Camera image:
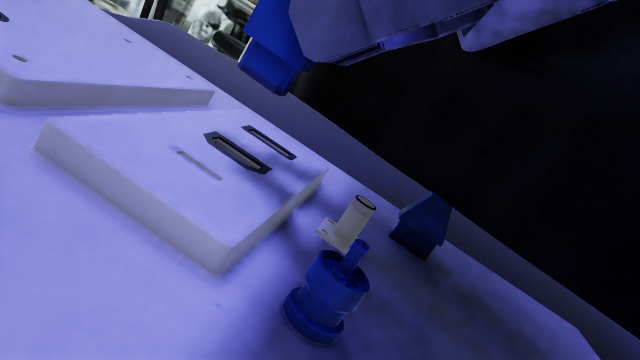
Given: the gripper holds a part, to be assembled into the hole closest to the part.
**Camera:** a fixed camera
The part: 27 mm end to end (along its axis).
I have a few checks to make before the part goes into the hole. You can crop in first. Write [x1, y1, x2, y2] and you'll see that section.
[120, 0, 320, 200]
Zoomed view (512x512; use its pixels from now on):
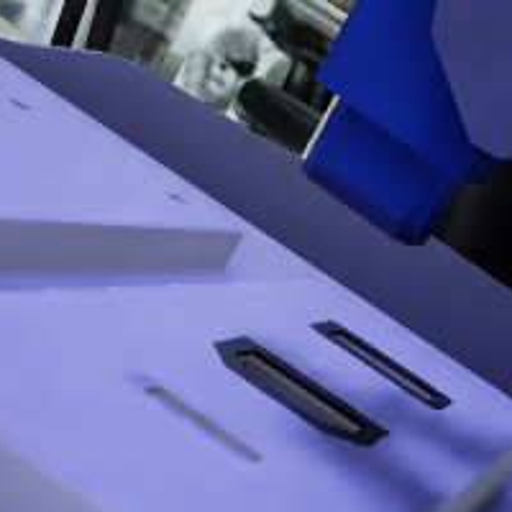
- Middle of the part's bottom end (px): (360, 208)
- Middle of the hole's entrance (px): (297, 391)
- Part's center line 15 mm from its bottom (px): (422, 100)
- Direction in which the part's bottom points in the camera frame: [-0.54, 0.78, 0.32]
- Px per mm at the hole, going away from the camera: 2.3
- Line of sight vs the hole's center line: 73°
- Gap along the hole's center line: 2.4 cm
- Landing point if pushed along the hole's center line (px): (267, 372)
